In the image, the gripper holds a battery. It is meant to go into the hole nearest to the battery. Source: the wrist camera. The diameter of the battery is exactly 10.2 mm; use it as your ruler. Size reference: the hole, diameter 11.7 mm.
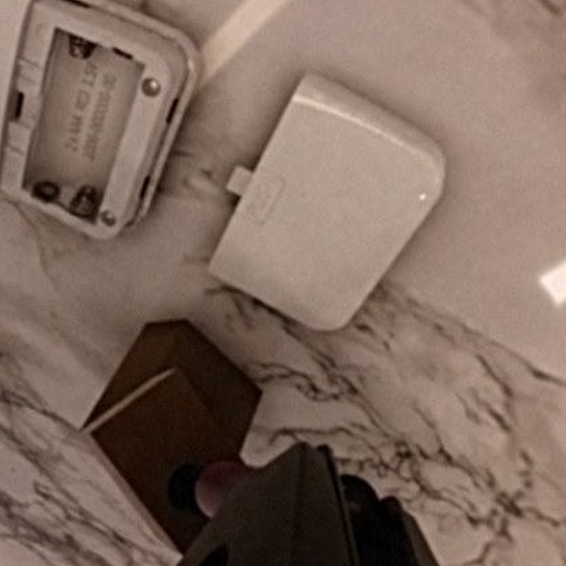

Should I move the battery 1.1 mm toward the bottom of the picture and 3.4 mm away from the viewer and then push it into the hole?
Yes. It's already straight, so go ahead.
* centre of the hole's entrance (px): [194, 489]
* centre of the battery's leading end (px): [221, 490]
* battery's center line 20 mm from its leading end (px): [266, 500]
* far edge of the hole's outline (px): [218, 495]
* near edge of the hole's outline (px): [169, 482]
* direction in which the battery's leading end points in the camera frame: [-0.35, 0.12, 0.93]
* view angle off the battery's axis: 20°
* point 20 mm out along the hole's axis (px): [223, 497]
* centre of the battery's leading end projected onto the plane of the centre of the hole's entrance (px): [181, 480]
